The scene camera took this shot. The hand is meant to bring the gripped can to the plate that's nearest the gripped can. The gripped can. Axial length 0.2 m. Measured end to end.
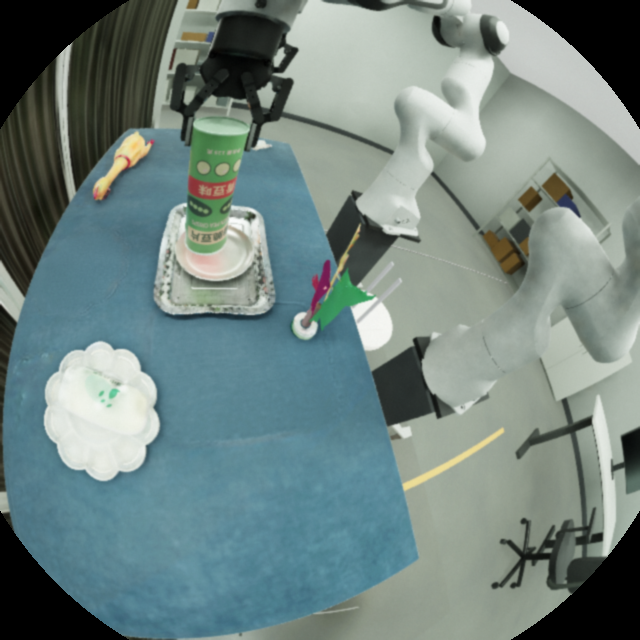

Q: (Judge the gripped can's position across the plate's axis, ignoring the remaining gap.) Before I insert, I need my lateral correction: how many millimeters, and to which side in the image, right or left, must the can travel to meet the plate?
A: 17.9 mm, right

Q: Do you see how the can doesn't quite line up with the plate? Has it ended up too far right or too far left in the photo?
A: It's ended up too far left.
